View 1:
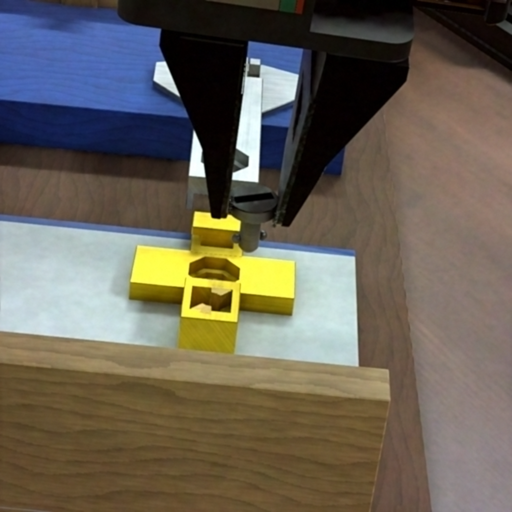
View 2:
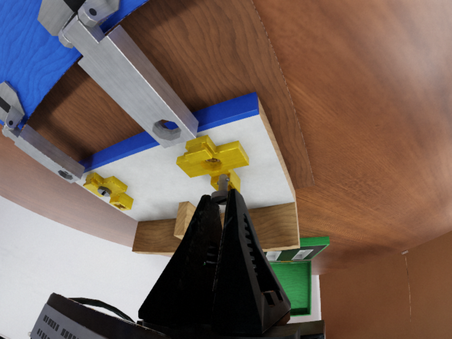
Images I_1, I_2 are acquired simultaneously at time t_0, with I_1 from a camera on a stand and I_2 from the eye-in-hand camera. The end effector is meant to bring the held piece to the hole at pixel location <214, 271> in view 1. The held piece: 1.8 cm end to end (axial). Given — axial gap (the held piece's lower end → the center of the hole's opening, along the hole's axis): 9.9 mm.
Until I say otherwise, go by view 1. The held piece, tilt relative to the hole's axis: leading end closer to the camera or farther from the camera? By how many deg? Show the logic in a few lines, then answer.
Leading end at [248, 249]
10 mm back along its center line: [250, 221]
If it were straight, that would be at [251, 219]
The difference has a component of 1.4 px closer to the camera
At about 1.83 px/mm, that's 1.4 / 1.83 = 0.8 mm
Its back end leans asin(0.8 / 10) = 5° that way, so its leading end points farther from the camera
Answer: 5° farther
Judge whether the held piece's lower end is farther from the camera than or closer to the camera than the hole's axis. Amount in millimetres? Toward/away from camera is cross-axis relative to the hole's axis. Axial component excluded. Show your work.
View 1: leading end at [248, 249], hole at [214, 271]
View 2: leading end at [223, 175], hole at [211, 164]
Let g be the gap along the axis, d the offset away from view 1's camera, and s the offset to the right in view 1
s ≈ 9.1 mm
In view 1 it looks 7.4 mm out along the axis: 0.83 g + 0.55 d - 0.01 s = 7.4
In view 2 it looks 6.0 mm out along the axis: 0.81 g - 0.5 d - 0.3 s = 6.0
Solving: g = 9.9 mm, d = -1.4 mm
Answer: 1.4 mm closer
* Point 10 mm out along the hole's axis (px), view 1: [217, 242]
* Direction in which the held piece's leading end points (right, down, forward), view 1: [-0.09, 0.79, 0.61]
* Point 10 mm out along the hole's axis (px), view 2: [210, 176]
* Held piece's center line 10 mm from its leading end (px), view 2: [222, 188]
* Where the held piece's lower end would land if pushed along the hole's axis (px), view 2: [224, 162]
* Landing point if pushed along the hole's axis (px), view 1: [244, 277]
